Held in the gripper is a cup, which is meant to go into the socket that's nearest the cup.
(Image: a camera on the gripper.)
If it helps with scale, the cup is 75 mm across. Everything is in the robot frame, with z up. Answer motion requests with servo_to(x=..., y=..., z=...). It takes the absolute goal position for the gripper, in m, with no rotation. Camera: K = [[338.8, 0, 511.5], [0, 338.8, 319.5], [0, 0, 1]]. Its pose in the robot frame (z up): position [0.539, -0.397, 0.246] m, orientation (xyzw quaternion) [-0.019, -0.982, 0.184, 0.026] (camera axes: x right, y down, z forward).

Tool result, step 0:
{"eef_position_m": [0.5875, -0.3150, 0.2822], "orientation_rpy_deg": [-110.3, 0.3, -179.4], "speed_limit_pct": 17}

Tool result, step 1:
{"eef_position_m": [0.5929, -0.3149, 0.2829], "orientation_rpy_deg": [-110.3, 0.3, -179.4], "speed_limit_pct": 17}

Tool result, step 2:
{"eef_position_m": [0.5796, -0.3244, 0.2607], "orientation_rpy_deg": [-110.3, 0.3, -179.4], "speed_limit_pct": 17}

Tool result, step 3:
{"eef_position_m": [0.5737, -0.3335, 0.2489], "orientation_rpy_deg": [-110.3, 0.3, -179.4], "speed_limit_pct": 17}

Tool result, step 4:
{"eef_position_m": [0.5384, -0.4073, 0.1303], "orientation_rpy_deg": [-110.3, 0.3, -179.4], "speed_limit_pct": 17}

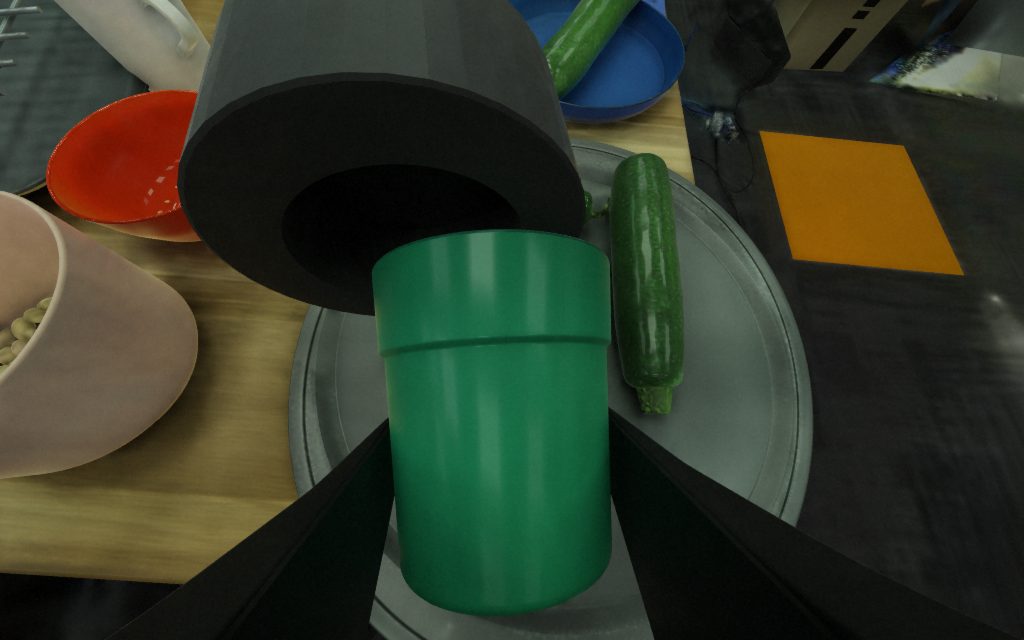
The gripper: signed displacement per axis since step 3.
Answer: [-0.0353, -0.0738, -0.1186]

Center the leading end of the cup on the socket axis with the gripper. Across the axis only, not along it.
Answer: servo_to(x=0.5636, y=-0.4049, z=0.1299)

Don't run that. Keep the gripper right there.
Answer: servo_to(x=0.5384, y=-0.4073, z=0.1303)
